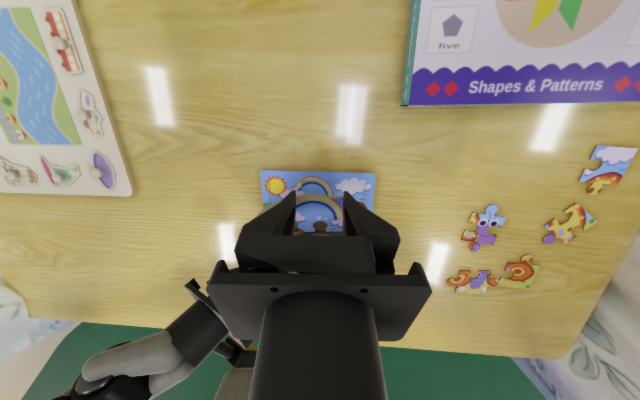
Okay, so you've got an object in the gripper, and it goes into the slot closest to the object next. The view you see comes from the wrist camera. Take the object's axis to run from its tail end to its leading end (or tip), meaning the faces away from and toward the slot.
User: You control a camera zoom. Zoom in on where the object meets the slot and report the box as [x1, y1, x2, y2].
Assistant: [210, 140, 390, 320]
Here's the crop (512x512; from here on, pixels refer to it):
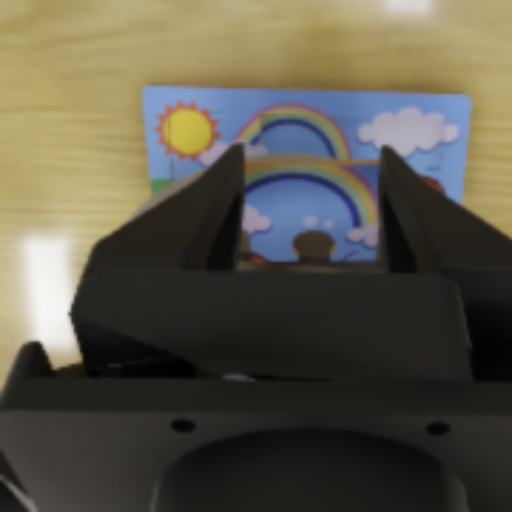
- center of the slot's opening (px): (279,259)
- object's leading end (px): (314,258)
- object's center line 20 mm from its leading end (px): (312,216)
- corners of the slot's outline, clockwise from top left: (177,247), (387,261), (387,271), (173,256)
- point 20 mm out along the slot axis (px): (277,216)
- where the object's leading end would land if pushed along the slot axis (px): (314,263)
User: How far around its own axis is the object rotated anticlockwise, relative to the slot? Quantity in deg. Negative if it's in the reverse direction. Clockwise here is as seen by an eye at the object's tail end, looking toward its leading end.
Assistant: 6
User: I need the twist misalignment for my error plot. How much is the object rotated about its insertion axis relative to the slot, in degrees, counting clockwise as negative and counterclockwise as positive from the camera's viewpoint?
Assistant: 6°
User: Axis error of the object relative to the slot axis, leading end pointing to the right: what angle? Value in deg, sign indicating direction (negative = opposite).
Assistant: 1
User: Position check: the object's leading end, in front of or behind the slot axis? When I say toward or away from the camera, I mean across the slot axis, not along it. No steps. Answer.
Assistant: in front
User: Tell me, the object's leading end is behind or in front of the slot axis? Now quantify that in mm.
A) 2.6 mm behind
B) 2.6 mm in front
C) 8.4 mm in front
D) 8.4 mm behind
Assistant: B
